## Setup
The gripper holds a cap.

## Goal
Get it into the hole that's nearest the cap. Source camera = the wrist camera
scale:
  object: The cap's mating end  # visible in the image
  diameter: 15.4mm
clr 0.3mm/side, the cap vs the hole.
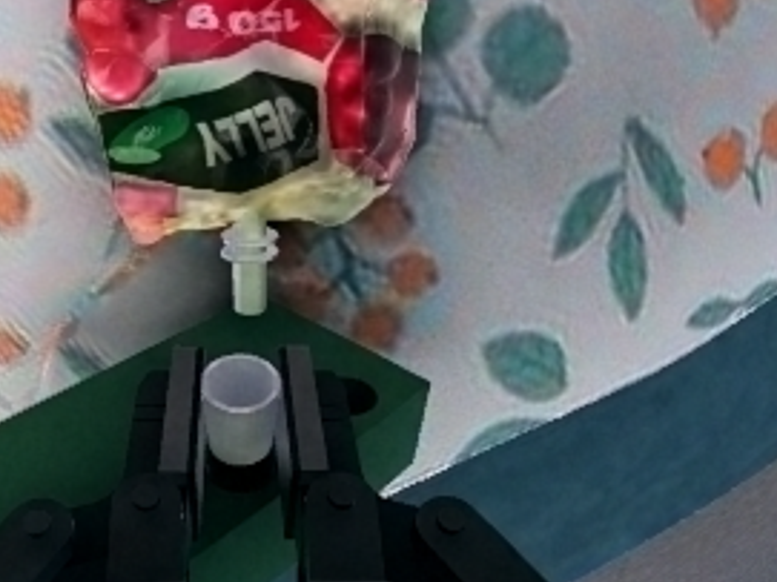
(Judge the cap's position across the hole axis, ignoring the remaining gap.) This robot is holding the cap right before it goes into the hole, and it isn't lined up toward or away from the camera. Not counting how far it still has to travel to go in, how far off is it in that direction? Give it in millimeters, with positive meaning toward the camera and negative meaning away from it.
+2.0 mm
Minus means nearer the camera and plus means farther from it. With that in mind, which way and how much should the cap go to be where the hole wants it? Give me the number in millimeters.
+2.0 mm
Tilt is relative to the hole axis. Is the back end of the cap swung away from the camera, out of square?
No
